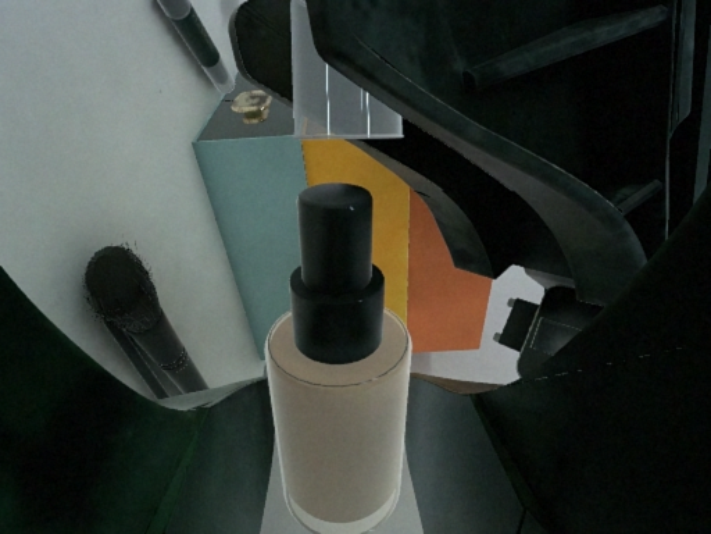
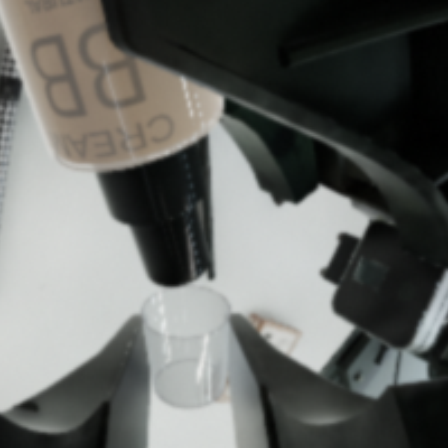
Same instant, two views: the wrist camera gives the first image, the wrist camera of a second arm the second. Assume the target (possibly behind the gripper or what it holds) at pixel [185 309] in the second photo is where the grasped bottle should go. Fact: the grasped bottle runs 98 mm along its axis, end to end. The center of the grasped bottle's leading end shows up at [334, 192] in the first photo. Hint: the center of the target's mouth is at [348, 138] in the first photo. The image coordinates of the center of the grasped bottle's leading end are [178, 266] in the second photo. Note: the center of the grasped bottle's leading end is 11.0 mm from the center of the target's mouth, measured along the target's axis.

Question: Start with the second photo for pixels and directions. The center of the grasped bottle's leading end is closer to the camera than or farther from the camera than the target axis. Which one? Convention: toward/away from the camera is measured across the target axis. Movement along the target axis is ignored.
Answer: farther
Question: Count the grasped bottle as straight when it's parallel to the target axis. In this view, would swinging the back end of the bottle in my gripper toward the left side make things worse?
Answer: Yes
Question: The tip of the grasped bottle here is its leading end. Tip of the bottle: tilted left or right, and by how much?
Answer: Right by 11°
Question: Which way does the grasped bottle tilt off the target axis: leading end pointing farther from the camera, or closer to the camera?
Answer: farther
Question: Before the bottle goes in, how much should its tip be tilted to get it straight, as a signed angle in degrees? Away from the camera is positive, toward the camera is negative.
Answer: -8°
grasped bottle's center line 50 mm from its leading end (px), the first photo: [339, 371]
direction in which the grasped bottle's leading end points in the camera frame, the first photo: [0.00, -0.87, -0.49]
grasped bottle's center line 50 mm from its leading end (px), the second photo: [120, 72]
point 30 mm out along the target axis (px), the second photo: [180, 200]
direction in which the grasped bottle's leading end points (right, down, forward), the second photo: [0.21, 0.82, 0.53]
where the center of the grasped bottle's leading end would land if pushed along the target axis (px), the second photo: [180, 303]
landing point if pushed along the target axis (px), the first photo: [333, 138]
